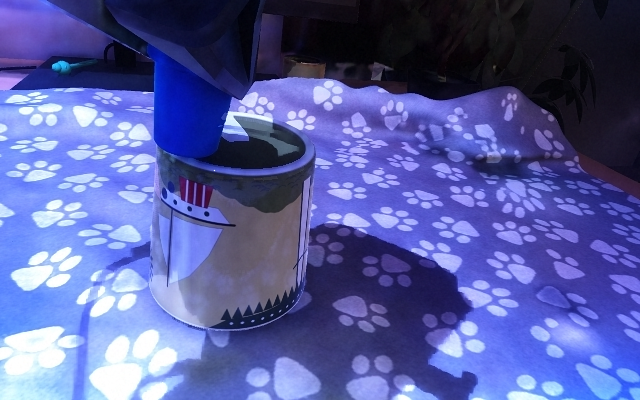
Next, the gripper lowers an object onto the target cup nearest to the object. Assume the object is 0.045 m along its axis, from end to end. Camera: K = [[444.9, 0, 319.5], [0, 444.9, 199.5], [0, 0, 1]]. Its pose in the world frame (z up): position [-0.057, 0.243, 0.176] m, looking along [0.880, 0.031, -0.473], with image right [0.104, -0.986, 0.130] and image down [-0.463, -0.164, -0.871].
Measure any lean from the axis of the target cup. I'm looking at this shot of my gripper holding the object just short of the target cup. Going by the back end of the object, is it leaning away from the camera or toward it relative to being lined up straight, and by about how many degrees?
Toward the camera, 2°
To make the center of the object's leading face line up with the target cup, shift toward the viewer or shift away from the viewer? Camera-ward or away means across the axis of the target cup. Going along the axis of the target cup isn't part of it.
away
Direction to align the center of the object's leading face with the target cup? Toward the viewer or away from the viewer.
away
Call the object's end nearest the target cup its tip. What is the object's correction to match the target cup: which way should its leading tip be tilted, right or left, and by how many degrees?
Right, 8 degrees
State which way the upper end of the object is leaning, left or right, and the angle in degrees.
Right, 8 degrees
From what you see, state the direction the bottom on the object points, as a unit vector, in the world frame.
[-0.01, 0.14, -0.99]
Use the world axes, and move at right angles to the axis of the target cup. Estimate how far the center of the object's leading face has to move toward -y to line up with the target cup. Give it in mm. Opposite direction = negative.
17
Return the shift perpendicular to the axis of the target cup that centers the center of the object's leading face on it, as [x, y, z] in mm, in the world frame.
[26.1, -16.8, 0.0]
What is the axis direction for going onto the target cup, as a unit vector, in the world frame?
[0.00, 0.00, -1.00]
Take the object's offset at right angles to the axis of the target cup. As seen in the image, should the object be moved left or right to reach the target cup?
Right
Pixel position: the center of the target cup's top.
x=239, y=139
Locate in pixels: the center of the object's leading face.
x=186, y=144
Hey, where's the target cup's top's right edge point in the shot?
x=314, y=143
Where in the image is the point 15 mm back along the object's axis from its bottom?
x=190, y=112
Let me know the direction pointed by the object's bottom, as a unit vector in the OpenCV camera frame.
[-0.27, 0.84, 0.46]
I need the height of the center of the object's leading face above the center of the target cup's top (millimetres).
5
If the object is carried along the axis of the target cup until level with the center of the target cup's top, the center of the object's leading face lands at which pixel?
x=186, y=154
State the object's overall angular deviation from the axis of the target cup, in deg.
8
